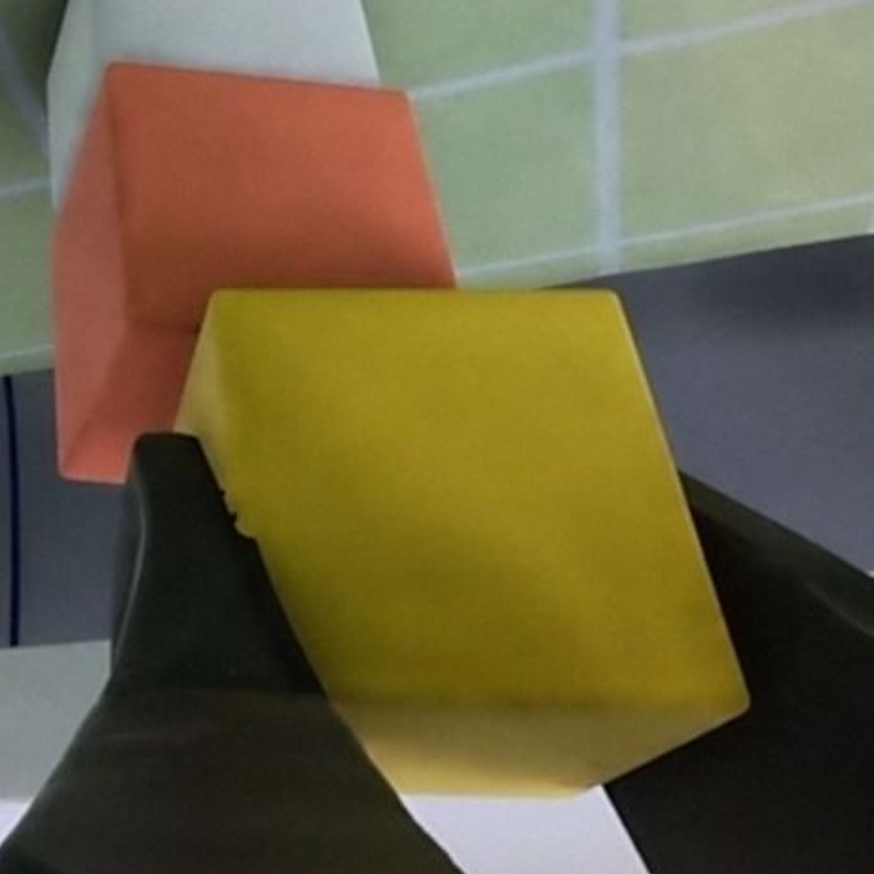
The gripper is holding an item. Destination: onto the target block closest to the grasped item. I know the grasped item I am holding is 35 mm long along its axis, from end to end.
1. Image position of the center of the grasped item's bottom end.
(364, 375)

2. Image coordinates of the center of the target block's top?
(249, 425)

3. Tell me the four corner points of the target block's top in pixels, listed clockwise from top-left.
(128, 323), (482, 356), (346, 507), (57, 482)

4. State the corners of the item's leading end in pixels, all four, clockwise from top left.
(210, 284), (619, 284), (489, 450), (165, 447)

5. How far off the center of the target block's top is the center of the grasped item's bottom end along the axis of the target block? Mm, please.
2.3 mm

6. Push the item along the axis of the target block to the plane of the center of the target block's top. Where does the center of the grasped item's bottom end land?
(360, 355)

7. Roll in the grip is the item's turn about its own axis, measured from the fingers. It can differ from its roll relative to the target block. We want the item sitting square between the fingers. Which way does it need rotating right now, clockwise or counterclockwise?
It needs rotating clockwise, by 4°.

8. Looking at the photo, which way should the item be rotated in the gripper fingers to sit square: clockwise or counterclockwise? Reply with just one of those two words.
clockwise

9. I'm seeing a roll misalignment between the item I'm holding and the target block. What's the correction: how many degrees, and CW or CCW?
8° CW

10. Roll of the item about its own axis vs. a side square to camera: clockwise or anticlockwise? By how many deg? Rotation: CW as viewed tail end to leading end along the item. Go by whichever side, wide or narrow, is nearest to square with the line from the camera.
Clockwise, 18°

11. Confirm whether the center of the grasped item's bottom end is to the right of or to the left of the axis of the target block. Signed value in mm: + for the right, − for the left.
12.0

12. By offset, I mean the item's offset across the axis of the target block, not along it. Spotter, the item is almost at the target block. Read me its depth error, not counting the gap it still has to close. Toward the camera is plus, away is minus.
+12.0 mm

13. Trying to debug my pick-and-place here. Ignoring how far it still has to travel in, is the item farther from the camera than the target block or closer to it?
Closer

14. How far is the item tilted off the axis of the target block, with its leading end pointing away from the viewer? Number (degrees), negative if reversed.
-3
